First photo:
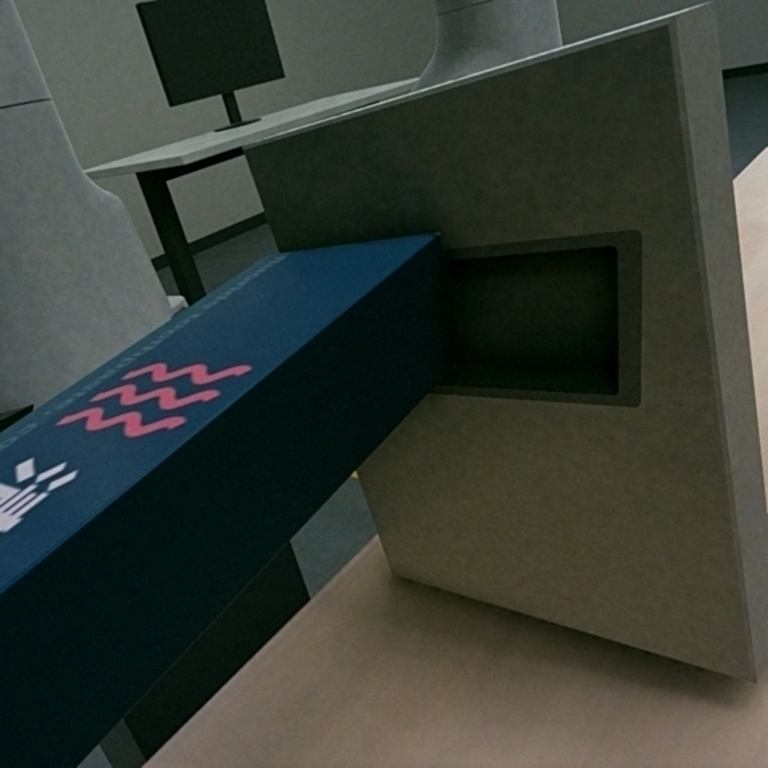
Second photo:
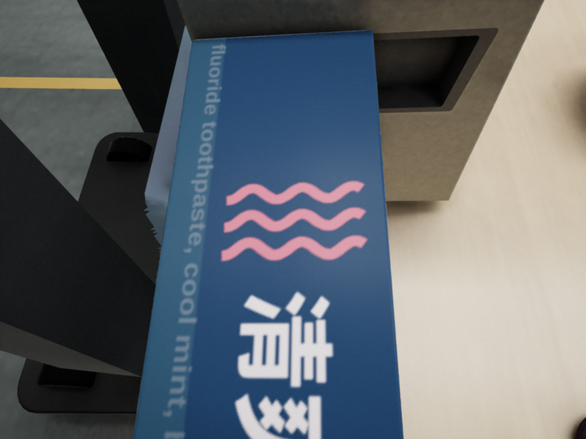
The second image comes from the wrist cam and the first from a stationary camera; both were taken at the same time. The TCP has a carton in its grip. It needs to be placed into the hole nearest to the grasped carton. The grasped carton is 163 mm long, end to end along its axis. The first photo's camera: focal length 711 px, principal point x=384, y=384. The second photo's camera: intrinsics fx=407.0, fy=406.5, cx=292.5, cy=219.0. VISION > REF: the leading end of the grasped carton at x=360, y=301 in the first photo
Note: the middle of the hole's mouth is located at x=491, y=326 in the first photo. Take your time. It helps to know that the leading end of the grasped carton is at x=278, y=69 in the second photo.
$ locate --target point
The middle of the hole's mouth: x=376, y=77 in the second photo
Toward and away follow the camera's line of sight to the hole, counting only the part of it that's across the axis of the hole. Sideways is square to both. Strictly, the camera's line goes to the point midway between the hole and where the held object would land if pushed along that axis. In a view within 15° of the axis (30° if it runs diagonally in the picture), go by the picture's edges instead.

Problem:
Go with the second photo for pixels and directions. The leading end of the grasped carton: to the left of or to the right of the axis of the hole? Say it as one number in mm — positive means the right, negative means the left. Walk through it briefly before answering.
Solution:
Leading end at x=278, y=69, hole at x=376, y=77
Gap along the axis ≈ 3.3 mm
Pushed straight in, it lands at x=279, y=62
Its miss has a component of 96.7 px to the left
Scale that way ≈ 3.09 px/mm
Offset = 96.7 / 3.09 = 31.3 mm
Answer: -31.3

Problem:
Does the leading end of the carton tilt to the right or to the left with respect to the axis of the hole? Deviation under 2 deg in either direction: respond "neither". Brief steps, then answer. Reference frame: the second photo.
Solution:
Leading end at x=278, y=69
50 mm back along its center line: x=271, y=213
If it were straight, that would be at x=267, y=205
The difference has a component of 2.5 px to the right
At about 3.77 px/mm, that's 2.5 / 3.77 = 0.7 mm
Its rear end leans asin(0.7 / 50) = 1° that way, so its leading end points to the left
Answer: neither

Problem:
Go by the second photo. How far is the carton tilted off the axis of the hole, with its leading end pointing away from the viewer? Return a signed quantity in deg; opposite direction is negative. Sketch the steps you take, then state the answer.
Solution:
Leading end at x=278, y=69
50 mm back along its center line: x=271, y=213
If it were straight, that would be at x=267, y=205
The difference has a component of 8.4 px away from the viewer
At about 1.95 px/mm, that's 8.4 / 1.95 = 4.3 mm
Its rear end leans asin(4.3 / 50) = 5° that way, so its leading end points toward the viewer
Answer: -5

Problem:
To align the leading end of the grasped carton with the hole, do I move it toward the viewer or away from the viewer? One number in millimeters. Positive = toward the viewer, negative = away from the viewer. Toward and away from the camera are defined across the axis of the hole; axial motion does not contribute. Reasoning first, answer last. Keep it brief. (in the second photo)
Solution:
The second photo: leading end at x=278, y=69, hole at x=376, y=77
The first photo: leading end at x=360, y=301, hole at x=491, y=326
Let g be the gap along the axis, d the offset away from the second photo's camera, and s the offset to the right in the second photo
s ≈ -31.3 mm
In the second photo it looks -6.6 mm out along the axis: 0.68 g + 0.72 d + 0.12 s = -6.6
In the first photo it looks -22.5 mm across the axis (down is positive): 0.85 d + 0.52 s = -22.5
Solving: g = 3.6 mm, d = -7.3 mm
Answer: -7.3
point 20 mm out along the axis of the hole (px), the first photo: x=435, y=370
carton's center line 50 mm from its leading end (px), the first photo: x=194, y=429
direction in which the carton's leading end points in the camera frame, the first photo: [0.58, -0.53, 0.62]
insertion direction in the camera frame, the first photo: [0.62, -0.46, 0.64]
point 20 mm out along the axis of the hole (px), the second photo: x=379, y=124
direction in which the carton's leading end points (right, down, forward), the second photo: [0.03, -0.92, 0.40]
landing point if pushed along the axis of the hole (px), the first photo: x=369, y=296

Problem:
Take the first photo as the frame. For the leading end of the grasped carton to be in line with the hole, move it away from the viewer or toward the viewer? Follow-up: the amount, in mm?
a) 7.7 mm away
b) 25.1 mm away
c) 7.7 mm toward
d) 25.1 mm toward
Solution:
d

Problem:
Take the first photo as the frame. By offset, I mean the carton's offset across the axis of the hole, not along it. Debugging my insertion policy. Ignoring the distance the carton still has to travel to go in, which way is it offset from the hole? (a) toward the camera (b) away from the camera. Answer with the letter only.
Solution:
b
